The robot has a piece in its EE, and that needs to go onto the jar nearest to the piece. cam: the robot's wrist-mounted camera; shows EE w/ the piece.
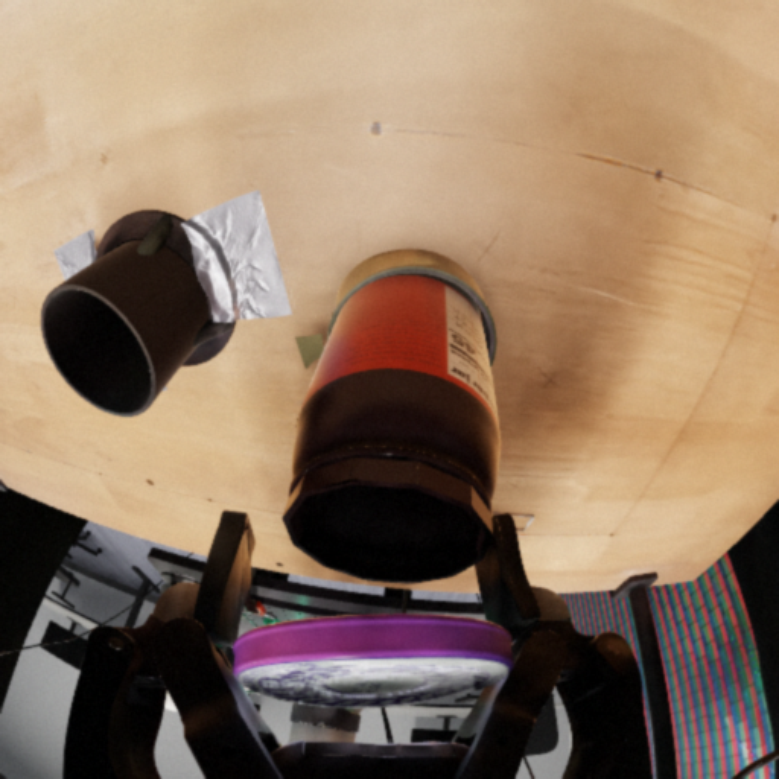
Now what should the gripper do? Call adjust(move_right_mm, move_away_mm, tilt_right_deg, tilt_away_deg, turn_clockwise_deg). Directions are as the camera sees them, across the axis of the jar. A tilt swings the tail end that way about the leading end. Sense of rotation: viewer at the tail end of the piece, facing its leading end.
adjust(-0.6, 0.5, -9, 3, 0)
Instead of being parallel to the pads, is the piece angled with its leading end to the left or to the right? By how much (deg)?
0 deg
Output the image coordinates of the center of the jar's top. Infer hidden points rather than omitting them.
[385, 543]
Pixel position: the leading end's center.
[373, 660]
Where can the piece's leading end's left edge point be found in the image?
[237, 654]
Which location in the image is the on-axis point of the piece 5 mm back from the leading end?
[374, 679]
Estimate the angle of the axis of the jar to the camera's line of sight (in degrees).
61 deg
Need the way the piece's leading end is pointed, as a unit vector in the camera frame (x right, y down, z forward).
[-0.06, -0.60, 0.80]
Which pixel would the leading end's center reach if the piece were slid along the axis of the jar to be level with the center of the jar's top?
[387, 542]
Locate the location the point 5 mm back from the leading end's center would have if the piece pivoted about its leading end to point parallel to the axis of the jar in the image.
[370, 679]
